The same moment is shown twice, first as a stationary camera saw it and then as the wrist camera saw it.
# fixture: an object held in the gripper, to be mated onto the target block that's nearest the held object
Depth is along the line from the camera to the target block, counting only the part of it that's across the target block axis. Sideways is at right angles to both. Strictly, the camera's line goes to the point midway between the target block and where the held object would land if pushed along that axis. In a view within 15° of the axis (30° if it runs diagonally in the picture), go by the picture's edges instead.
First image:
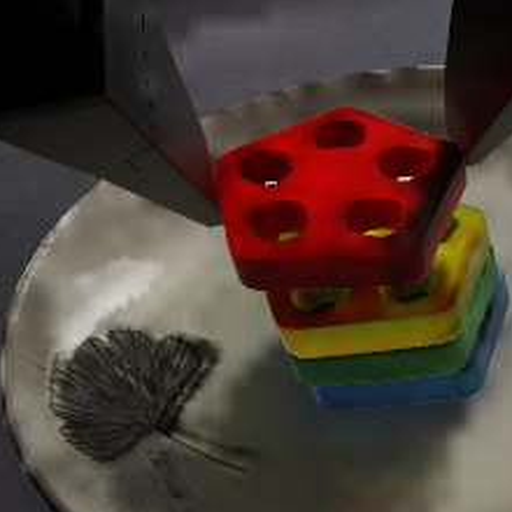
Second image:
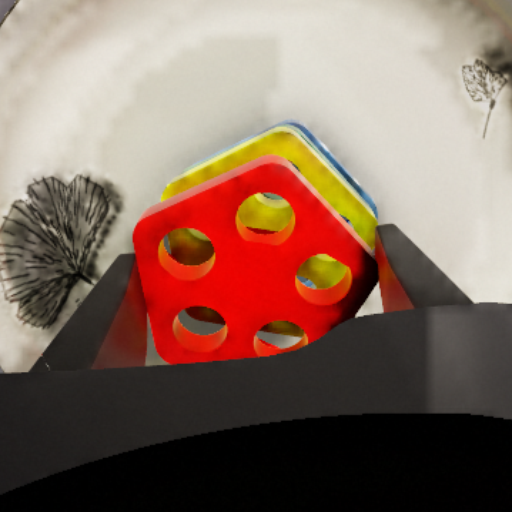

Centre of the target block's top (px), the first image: (364, 248)
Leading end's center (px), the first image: (339, 211)
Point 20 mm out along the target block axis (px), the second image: (263, 276)
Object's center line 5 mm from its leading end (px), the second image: (251, 282)
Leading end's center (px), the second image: (251, 272)
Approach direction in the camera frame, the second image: [0.10, -0.28, 0.95]
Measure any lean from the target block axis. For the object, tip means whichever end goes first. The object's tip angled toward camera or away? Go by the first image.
away
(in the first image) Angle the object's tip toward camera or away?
toward
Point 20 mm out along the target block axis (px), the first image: (343, 168)
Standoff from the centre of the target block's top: 0.0119 m
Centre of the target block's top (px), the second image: (266, 245)
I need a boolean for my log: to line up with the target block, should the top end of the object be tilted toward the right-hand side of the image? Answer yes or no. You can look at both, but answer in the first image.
no
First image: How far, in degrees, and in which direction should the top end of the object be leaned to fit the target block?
2° to the left
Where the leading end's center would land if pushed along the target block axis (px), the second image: (254, 254)
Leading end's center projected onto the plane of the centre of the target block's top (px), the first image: (352, 258)
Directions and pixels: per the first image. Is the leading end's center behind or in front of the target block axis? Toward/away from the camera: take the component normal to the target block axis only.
In front
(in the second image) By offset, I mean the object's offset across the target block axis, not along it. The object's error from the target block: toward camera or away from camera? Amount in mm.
Away from camera, 2.8 mm.
